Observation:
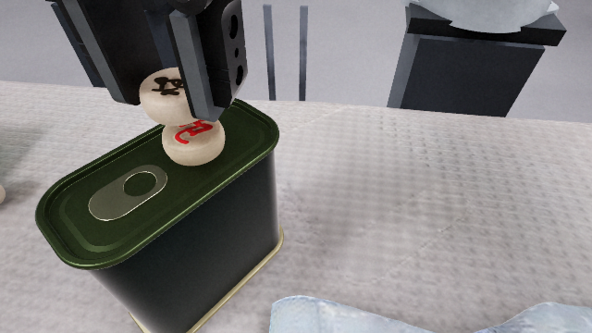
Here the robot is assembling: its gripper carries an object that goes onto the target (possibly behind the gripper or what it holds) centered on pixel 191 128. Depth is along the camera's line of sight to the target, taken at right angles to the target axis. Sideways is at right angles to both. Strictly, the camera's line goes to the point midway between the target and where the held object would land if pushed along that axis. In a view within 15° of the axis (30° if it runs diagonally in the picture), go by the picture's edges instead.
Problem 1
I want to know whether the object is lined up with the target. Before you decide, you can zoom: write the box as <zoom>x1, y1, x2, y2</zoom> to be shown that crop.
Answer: <zoom>130, 50, 270, 190</zoom>
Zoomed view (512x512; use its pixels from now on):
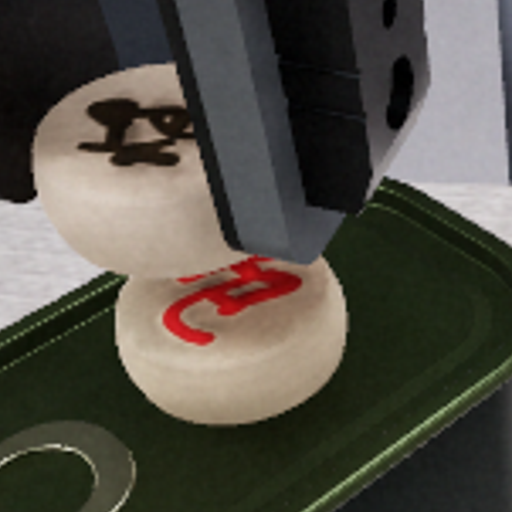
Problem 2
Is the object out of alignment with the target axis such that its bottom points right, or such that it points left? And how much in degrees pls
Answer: 2° left
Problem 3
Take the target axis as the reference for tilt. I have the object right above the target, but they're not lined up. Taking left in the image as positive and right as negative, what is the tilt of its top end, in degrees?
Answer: -2°
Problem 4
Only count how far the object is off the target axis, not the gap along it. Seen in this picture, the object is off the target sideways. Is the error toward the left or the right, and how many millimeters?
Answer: Toward the left, 1.5 mm
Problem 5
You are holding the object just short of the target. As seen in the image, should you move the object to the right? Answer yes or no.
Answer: Yes
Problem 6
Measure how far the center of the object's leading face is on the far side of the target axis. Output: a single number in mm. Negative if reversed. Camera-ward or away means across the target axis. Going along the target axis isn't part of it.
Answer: -1.5
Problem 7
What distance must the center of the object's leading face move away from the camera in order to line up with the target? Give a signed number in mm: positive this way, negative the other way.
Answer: 1.5
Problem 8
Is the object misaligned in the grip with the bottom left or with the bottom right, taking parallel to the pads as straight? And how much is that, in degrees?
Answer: 0°
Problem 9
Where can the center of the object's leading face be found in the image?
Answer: (183, 209)
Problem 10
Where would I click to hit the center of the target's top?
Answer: (223, 289)
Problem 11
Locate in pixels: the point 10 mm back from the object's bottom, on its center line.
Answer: (160, 123)
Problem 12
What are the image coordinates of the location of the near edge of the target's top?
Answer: (245, 358)
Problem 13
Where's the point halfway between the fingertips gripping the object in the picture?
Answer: (156, 113)
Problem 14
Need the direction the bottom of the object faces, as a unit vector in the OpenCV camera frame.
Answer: [-0.03, 0.68, 0.73]
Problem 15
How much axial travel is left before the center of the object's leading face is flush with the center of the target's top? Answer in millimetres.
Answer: 12.3 mm
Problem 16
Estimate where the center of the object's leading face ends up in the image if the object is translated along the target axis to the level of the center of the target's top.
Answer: (212, 301)
